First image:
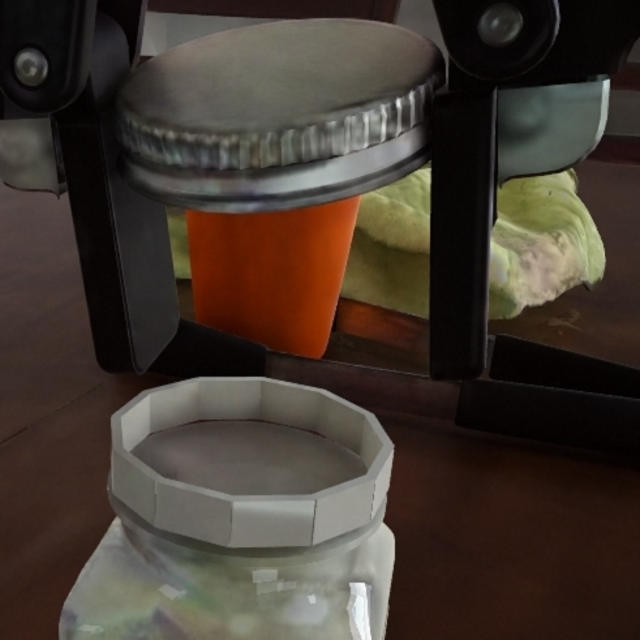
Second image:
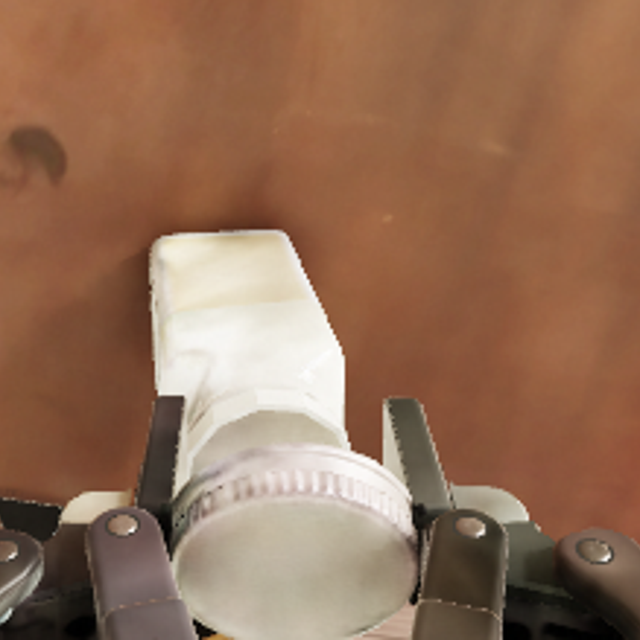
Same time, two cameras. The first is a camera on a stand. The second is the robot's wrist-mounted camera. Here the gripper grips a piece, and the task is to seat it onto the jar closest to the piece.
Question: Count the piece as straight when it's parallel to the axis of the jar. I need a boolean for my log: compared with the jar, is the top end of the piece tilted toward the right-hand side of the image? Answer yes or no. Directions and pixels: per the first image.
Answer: no
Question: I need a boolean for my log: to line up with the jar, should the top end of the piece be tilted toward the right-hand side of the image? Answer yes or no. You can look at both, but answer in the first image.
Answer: yes
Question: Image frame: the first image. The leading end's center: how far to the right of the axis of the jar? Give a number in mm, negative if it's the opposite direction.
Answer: 1
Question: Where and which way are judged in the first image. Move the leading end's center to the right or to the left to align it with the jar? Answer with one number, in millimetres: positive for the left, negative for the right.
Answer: 1
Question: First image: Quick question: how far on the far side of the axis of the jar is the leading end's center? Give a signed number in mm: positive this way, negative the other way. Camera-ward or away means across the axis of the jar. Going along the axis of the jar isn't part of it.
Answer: 15
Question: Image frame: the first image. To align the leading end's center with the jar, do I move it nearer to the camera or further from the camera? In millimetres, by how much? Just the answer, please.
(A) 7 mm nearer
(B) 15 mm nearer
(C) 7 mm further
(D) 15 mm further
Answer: B
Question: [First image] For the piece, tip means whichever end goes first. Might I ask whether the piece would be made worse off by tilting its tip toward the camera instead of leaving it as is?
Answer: No
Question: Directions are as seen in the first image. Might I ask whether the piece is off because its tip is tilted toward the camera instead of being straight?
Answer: No
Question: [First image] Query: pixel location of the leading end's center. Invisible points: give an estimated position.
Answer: (279, 140)
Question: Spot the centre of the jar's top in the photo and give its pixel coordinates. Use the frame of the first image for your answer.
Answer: (249, 430)
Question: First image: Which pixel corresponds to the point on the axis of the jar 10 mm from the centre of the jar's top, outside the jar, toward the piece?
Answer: (253, 362)
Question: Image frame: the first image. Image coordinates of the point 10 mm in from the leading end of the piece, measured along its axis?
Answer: (272, 67)
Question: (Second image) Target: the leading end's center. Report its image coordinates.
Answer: (291, 528)
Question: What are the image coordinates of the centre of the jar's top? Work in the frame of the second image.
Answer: (269, 481)
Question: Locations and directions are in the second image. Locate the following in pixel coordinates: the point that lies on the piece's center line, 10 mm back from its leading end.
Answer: (294, 576)
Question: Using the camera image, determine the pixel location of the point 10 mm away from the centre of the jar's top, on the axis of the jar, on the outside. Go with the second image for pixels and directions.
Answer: (276, 509)
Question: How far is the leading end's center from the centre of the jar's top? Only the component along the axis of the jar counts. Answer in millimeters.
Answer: 37 mm
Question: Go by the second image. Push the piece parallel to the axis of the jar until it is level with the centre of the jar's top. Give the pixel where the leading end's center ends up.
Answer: (262, 421)
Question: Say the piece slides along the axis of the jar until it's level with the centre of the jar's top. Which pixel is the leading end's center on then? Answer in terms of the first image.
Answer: (262, 387)
